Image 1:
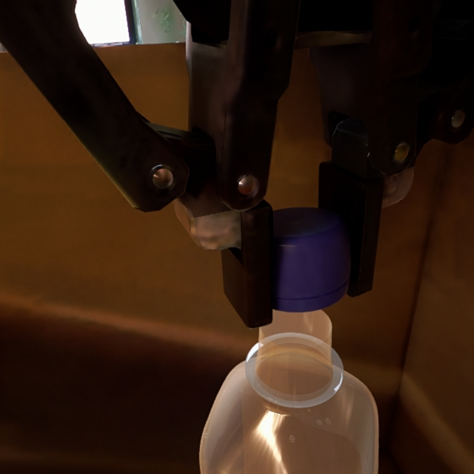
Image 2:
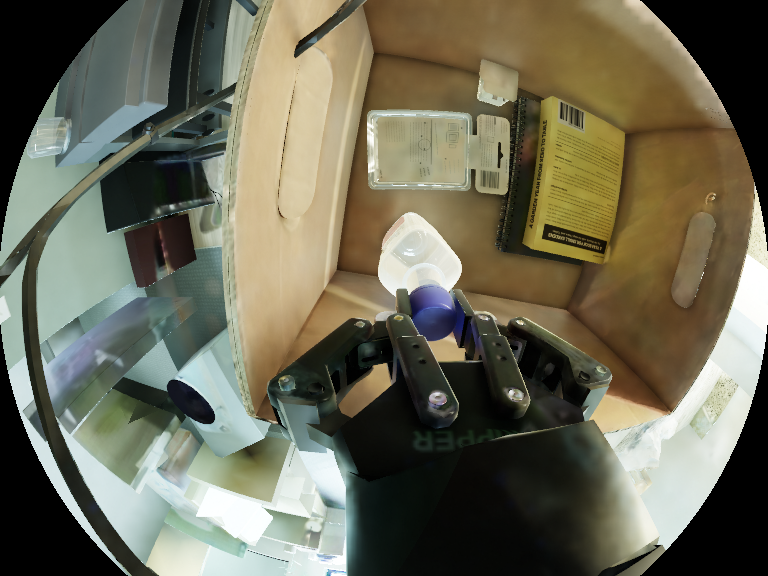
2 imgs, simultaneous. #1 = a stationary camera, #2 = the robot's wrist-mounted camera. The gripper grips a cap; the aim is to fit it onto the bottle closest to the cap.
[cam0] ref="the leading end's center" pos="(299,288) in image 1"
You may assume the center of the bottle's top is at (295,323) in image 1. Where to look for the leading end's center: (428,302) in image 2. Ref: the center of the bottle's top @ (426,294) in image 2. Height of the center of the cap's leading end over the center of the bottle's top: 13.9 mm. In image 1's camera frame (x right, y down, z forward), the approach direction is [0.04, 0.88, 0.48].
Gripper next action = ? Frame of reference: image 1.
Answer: Tilt the cap's back end 5° right and 7° toward the camera, pivoting on its leading end. Then push it straight on.
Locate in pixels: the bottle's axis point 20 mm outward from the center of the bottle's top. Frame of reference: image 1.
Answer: (297,270)
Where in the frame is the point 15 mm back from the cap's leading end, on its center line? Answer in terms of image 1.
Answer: (296,242)
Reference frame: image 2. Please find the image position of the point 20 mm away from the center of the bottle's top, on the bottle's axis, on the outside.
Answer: (430,308)
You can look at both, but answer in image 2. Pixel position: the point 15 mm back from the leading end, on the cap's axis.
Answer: (431,317)
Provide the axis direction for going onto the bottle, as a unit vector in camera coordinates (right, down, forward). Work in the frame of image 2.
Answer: [0.04, -0.39, 0.92]
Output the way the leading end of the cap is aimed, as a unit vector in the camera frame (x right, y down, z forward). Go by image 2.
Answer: [0.02, -0.52, 0.85]
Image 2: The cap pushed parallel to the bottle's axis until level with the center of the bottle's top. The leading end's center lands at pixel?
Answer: (426,293)
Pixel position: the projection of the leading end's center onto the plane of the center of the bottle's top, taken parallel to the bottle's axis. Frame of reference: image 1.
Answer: (297,324)
